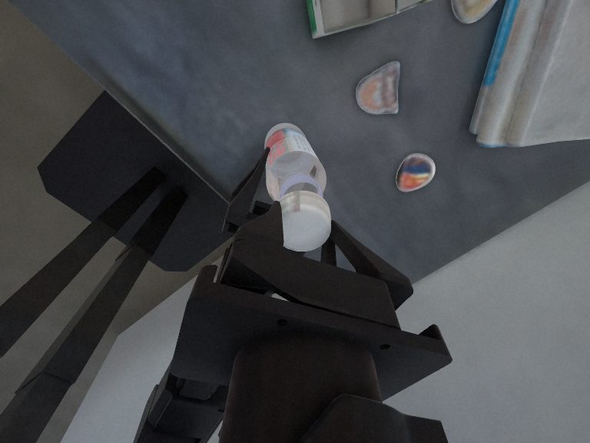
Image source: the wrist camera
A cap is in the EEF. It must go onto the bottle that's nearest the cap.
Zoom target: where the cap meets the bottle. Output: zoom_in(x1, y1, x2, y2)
zoom_in(250, 160, 350, 260)
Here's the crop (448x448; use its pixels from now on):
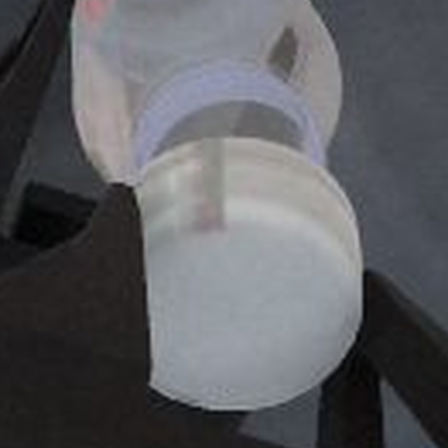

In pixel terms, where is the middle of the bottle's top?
(233,183)

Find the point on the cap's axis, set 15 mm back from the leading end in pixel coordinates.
(232,299)

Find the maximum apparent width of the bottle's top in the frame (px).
189

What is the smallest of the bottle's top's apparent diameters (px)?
168

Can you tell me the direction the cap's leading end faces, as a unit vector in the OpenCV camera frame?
[0.01, -0.60, 0.80]

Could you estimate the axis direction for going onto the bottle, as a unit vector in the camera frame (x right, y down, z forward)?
[-0.11, -0.50, 0.86]

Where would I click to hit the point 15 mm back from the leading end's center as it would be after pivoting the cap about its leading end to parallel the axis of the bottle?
(243,289)

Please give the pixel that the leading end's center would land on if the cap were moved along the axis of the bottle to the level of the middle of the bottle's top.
(215,184)

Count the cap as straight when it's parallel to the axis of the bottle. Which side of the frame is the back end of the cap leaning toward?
Left

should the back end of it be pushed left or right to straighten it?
right

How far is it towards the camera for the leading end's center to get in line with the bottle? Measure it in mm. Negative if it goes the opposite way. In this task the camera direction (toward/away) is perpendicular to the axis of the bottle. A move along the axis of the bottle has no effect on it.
-1

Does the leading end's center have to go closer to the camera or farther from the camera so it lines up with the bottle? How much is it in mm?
1 mm farther

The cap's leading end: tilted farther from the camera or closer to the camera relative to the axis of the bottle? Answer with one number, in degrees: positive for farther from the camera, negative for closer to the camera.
-4

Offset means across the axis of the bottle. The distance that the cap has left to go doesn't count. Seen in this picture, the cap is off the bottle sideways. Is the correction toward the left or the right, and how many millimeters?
Toward the right, 3 mm
